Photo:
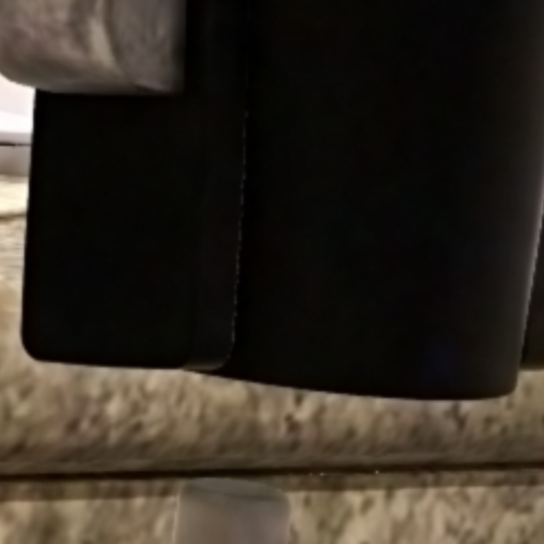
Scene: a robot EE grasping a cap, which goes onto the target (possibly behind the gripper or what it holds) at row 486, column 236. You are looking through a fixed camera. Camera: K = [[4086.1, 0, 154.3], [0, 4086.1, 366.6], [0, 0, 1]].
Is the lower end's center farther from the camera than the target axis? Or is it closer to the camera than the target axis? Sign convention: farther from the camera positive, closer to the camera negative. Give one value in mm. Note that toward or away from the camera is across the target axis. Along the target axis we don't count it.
2.3

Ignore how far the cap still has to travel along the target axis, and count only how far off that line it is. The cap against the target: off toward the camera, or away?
away

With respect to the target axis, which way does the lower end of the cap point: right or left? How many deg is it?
Left, 1.0°

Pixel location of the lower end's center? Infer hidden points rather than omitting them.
[272, 353]

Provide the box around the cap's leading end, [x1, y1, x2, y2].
[29, 309, 515, 401]

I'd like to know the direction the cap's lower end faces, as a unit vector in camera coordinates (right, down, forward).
[-0.14, 0.98, 0.13]

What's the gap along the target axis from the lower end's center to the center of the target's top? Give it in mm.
14.1 mm

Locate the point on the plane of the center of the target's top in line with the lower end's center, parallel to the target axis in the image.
[255, 485]

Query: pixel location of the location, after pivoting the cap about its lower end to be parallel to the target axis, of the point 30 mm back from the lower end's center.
[307, 68]
